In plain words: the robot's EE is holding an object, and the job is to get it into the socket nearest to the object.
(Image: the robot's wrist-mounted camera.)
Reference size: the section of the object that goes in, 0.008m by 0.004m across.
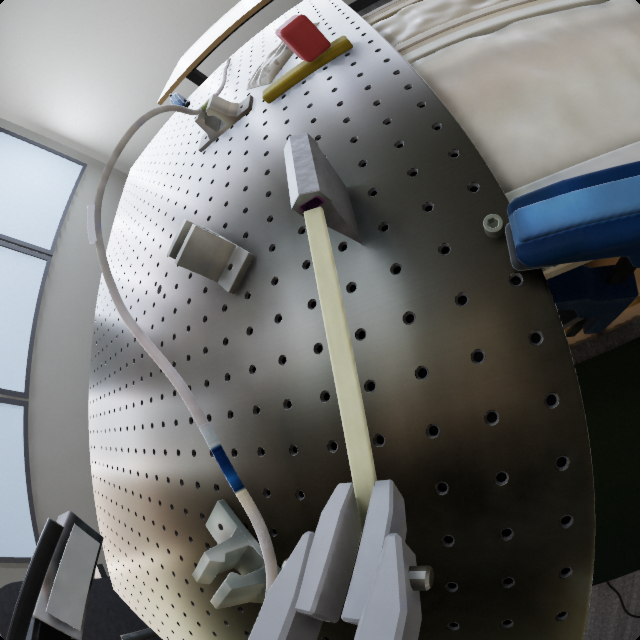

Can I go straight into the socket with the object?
Not yet. Tilt the object's tail end 5° to the near side, pivoting on its leading end. Roll it 18° counterclockwise, as seen from its tail end. Move the object 0.6 mm to the near side. Then guide it straight in.
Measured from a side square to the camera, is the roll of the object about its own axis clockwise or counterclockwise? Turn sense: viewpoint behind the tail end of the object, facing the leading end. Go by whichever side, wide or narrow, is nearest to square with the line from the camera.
counterclockwise
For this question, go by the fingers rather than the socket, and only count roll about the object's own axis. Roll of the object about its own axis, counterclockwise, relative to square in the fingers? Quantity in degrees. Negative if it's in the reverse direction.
-13
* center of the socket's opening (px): x=311, y=204
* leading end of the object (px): x=313, y=210
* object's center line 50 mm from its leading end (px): x=336, y=324
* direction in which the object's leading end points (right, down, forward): [-0.17, -0.95, 0.27]
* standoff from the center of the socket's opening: 2.9 mm
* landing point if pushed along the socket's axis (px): x=312, y=205
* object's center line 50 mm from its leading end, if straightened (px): x=333, y=320
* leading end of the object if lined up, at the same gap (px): x=312, y=209
